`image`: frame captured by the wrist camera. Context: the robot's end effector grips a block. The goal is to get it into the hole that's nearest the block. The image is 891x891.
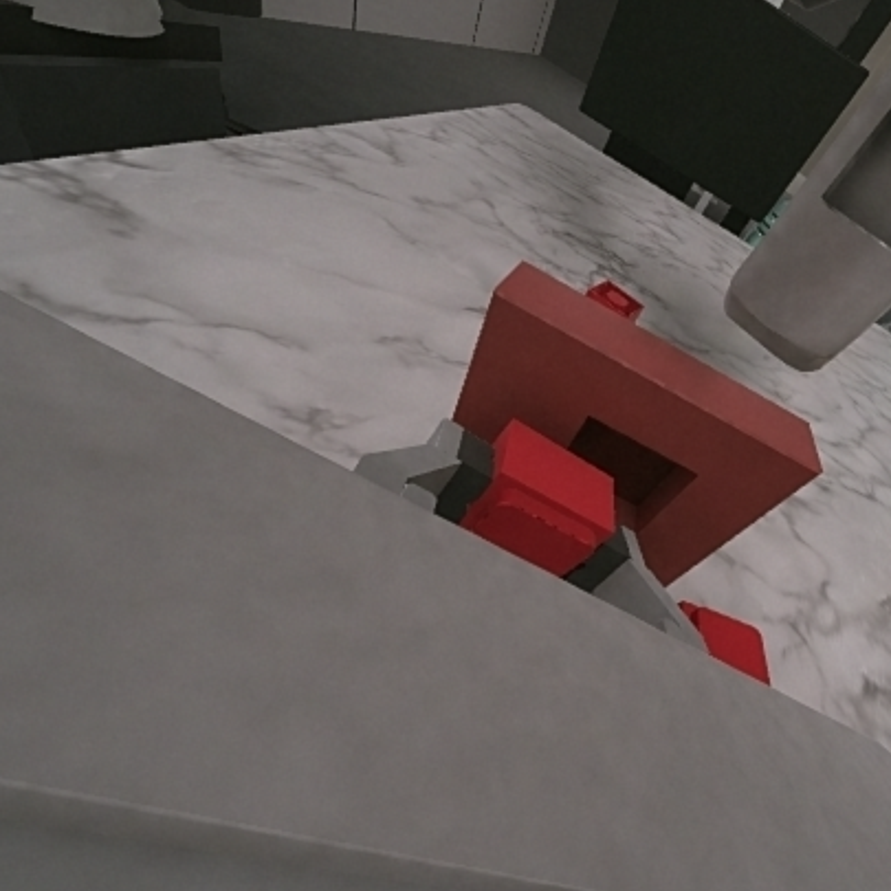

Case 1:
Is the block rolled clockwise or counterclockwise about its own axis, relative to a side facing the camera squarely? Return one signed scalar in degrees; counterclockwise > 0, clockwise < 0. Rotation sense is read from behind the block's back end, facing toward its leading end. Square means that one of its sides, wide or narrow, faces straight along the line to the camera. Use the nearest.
-27
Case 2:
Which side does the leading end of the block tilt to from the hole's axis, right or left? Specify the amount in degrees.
left, 10 degrees
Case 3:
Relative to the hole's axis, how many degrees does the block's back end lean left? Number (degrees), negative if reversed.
-10
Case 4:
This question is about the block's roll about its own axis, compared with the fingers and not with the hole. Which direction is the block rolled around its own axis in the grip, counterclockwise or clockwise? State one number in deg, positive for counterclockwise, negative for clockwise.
2
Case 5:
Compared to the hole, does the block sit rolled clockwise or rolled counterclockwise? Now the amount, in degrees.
clockwise, 11 degrees
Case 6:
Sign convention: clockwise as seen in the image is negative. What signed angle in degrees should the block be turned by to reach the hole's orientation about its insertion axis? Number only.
11
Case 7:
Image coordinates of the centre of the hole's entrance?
(612, 483)
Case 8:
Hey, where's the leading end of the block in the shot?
(532, 483)
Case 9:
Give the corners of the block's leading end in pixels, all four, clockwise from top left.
(513, 417), (613, 477), (546, 534), (456, 488)
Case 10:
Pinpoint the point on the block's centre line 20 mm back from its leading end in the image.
(523, 540)
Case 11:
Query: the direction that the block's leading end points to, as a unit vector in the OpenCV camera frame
[0.09, -0.71, 0.70]
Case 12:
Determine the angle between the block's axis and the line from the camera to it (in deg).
45 degrees
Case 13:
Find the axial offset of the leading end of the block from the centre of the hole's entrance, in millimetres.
6.4 mm
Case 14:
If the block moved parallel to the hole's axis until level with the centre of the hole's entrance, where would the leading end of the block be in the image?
(538, 468)
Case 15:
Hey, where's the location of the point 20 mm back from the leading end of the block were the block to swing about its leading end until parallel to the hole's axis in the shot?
(508, 537)
